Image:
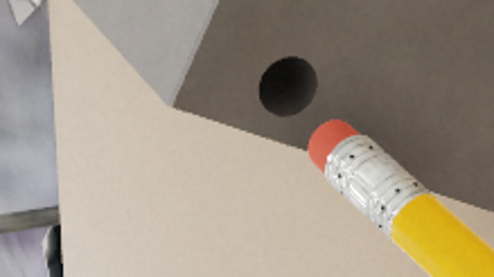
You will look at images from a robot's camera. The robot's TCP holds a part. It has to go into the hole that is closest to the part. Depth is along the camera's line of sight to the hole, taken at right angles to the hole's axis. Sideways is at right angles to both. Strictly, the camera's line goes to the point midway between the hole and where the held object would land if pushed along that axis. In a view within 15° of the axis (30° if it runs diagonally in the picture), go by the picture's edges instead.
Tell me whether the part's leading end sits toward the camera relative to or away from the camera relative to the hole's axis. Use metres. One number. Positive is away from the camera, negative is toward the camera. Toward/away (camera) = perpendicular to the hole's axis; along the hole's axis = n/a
-0.0036
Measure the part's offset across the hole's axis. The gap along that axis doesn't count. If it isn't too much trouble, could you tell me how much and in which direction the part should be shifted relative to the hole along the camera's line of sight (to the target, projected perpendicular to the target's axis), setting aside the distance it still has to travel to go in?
3.6 mm away from the camera
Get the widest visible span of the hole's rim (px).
63
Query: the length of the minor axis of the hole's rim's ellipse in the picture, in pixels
55
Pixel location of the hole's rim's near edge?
(268, 67)
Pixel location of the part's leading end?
(328, 141)
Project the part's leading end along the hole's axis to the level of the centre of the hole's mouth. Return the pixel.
(263, 78)
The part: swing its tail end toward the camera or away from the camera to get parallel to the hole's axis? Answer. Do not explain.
Toward
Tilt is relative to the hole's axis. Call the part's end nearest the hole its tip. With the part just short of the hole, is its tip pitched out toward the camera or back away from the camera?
Out toward the camera
